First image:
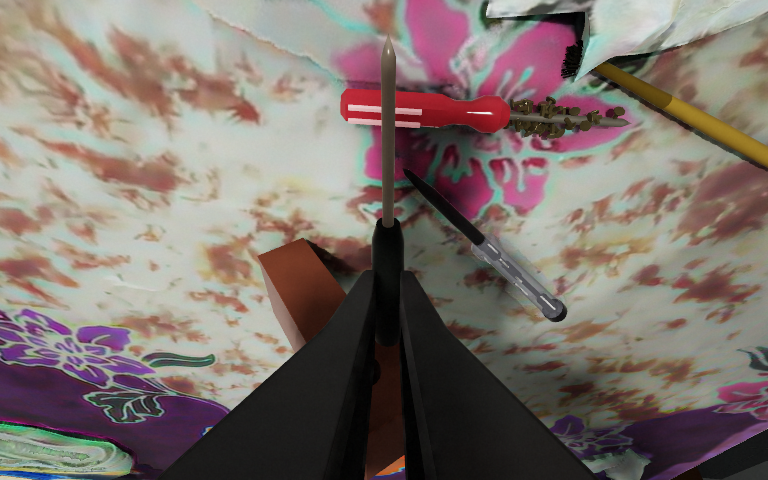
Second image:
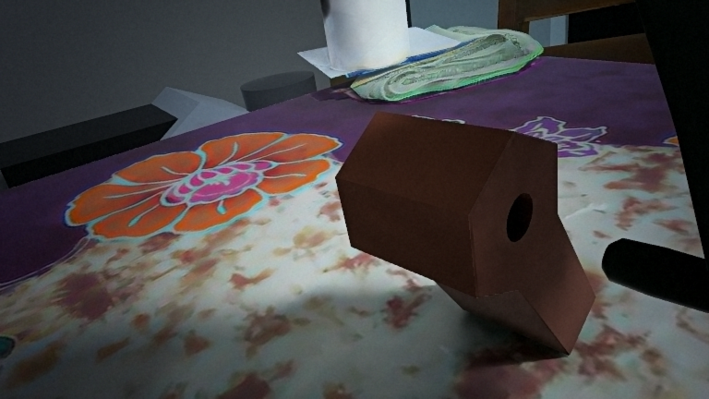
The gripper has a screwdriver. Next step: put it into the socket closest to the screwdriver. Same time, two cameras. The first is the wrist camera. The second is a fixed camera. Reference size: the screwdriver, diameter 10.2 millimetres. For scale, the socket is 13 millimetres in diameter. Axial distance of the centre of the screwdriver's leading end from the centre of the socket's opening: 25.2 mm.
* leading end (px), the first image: [387, 337]
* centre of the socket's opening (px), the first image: [363, 371]
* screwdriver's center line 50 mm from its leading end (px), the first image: [388, 220]
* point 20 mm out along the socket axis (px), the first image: [362, 341]
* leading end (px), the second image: [607, 256]
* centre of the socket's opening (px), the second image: [520, 217]
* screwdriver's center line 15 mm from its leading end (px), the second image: [686, 280]
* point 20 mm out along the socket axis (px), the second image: [599, 238]
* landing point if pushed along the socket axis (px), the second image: [502, 226]
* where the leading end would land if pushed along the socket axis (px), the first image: [386, 375]

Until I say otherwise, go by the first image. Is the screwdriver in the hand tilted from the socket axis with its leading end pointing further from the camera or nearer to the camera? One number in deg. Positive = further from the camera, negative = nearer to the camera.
-1

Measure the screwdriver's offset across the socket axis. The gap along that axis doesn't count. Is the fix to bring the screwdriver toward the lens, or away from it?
Away from the lens, 2 mm.

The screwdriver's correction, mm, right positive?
-8 mm

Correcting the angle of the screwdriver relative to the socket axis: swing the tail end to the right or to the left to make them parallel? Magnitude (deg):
right, 1°
